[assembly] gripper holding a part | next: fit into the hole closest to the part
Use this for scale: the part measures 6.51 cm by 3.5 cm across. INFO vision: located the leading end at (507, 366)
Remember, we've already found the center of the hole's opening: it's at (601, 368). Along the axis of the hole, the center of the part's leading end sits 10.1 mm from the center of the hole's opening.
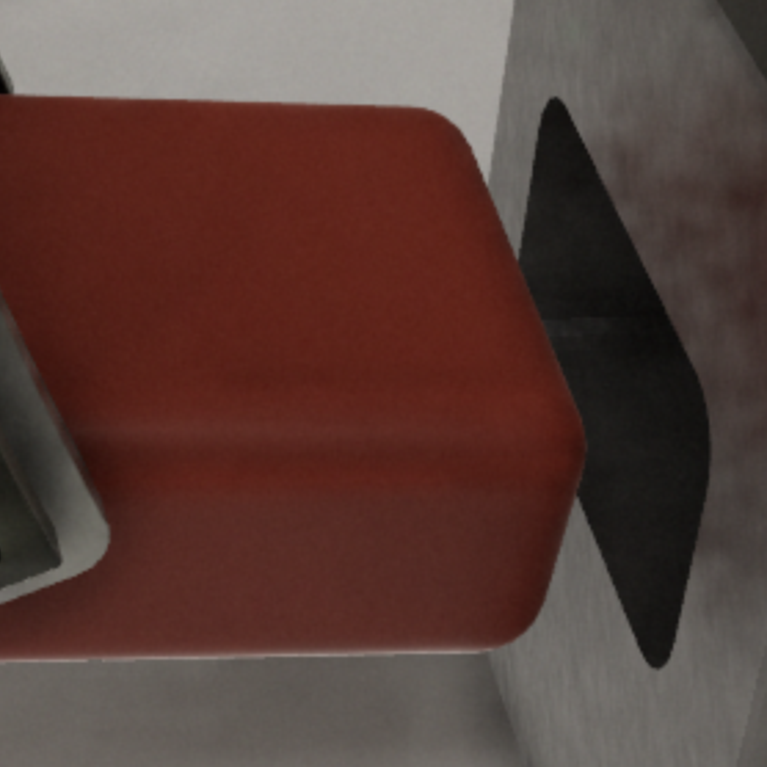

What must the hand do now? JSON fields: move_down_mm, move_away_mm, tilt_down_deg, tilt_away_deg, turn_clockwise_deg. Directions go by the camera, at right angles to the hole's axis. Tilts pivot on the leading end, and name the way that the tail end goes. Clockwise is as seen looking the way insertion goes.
{"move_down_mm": 0.7, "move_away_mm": -3.6, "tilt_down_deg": 3, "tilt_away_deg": 3, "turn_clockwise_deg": -3}
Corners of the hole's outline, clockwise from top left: (547, 69), (721, 424), (661, 703), (508, 326)
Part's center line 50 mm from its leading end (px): (75, 364)
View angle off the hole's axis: 72.6°
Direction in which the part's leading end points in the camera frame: [0.97, 0.02, 0.24]
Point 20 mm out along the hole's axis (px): (431, 376)
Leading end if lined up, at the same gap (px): (515, 372)
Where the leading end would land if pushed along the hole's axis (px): (591, 363)
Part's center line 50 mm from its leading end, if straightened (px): (72, 387)
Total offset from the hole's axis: 3.6 mm
